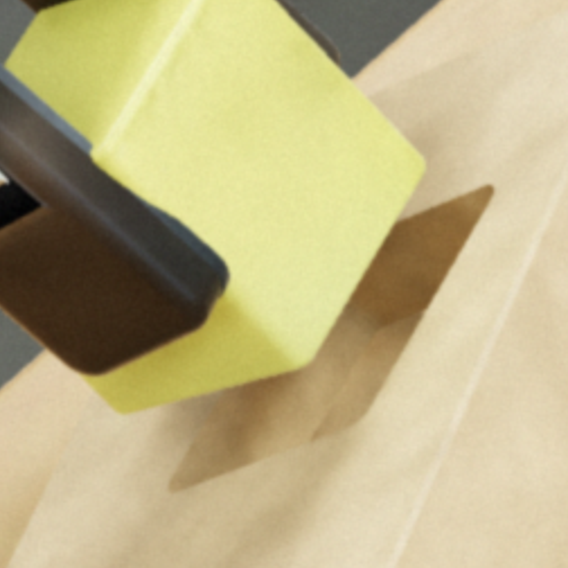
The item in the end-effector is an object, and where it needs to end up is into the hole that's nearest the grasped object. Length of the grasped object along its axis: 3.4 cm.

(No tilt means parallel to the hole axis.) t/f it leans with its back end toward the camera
true

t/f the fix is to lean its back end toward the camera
false

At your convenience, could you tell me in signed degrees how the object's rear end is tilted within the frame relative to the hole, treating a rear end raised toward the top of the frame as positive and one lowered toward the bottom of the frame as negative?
+3°
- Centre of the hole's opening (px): (329, 339)
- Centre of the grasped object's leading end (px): (274, 291)
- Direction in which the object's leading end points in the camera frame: [0.64, 0.64, 0.43]
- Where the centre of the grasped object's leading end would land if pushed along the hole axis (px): (328, 341)
